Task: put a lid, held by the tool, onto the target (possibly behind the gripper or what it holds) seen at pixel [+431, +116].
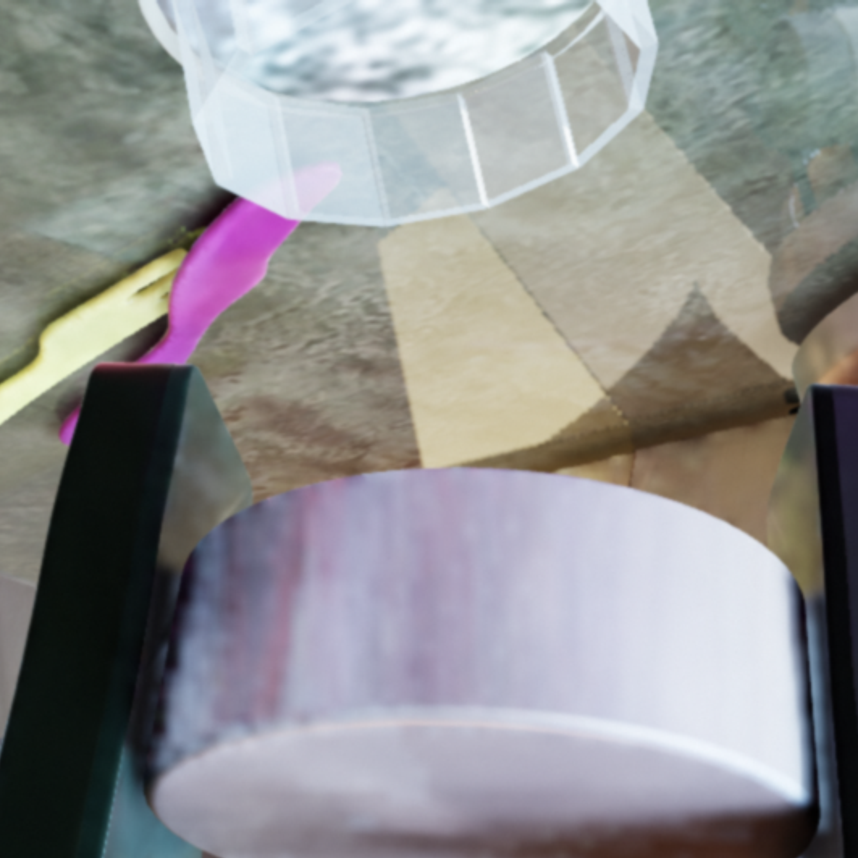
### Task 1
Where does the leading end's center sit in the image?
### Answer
[493, 620]
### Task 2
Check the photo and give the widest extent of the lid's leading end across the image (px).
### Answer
624 px
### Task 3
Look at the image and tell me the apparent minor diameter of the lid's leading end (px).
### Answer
257 px
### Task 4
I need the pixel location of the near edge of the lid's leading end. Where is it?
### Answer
[479, 465]
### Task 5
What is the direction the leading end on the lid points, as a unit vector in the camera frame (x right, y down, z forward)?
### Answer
[0.04, -0.86, 0.50]
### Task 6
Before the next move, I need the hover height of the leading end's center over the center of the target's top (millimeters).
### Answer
40.7 mm
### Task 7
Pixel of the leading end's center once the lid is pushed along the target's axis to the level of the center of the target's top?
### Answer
[386, 110]
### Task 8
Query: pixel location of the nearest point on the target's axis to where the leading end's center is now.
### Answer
[539, 614]
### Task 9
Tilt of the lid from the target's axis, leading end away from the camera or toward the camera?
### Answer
Away
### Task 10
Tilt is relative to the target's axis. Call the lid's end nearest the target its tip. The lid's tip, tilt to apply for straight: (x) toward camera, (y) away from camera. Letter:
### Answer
x
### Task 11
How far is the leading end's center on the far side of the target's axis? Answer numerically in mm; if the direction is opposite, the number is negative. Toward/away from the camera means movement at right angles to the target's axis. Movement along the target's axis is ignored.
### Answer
-2.2
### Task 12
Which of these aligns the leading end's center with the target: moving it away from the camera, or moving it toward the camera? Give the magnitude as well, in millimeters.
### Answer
Away, 2.2 mm
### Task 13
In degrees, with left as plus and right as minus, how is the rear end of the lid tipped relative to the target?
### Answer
+14°
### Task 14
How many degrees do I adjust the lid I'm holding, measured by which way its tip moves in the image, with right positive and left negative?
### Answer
-14°
